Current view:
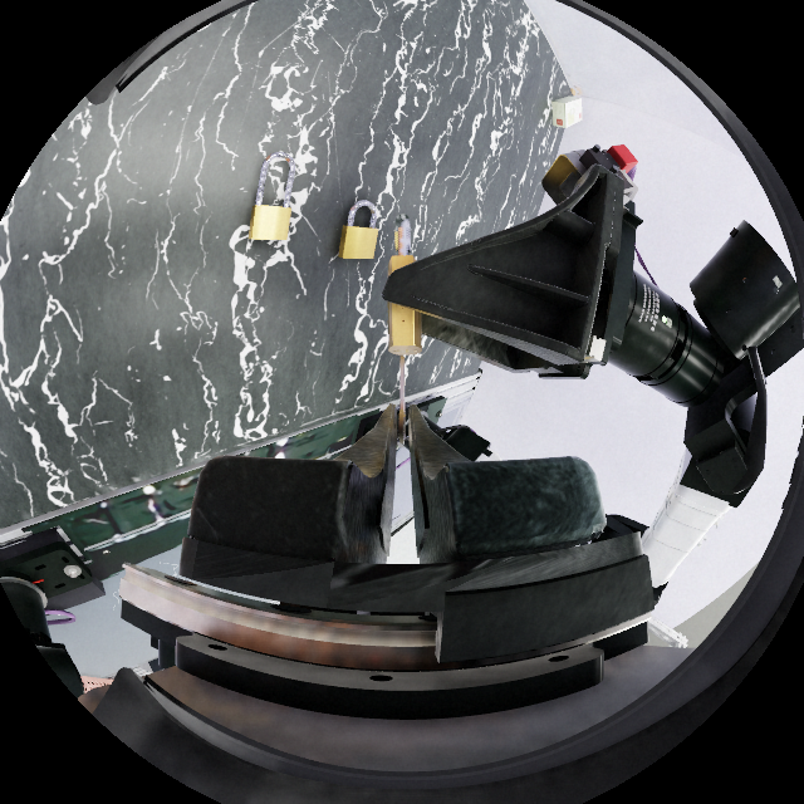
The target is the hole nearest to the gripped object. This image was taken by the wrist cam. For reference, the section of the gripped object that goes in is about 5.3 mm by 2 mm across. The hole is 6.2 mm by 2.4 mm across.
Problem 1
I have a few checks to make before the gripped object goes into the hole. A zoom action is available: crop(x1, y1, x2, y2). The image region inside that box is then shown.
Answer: crop(350, 310, 480, 440)
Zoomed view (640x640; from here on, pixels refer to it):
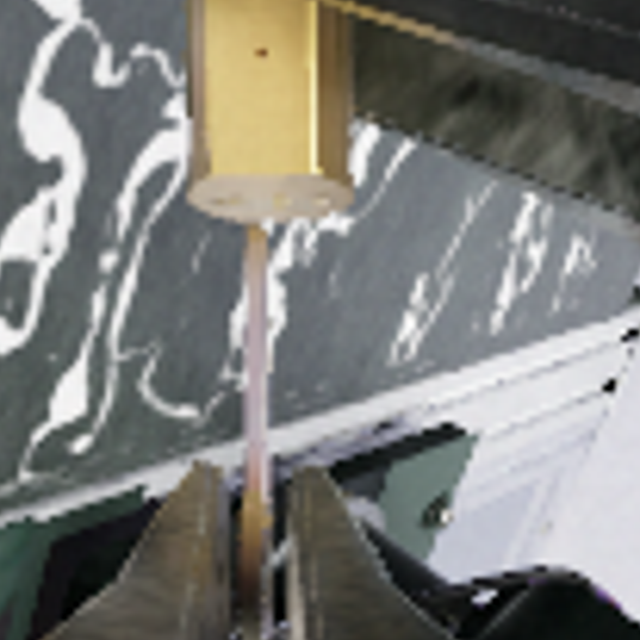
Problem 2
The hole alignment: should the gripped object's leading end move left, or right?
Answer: Right
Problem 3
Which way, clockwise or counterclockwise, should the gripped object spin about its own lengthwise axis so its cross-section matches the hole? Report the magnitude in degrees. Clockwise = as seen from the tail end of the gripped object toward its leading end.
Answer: Unclear from this view: probably between 14 degrees clockwise and 39 degrees counterclockwise. I'd look again from closer, or from another side.
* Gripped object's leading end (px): (256, 227)
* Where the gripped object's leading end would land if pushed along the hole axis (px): (256, 205)
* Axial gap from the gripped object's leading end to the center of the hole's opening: 2.1 mm
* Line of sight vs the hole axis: 85 degrees
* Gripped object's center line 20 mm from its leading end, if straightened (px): (259, 434)
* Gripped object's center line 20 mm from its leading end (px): (256, 434)
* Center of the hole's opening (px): (272, 204)
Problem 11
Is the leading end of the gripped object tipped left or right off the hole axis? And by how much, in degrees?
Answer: 1 degree right
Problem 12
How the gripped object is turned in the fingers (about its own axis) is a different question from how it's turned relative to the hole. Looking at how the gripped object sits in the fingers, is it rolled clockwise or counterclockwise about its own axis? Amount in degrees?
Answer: Unclear from this view: probably between 23 degrees clockwise and 30 degrees counterclockwise. I'd look again from closer, or from another side.
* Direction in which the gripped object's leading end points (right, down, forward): [0.00, -1.00, -0.02]
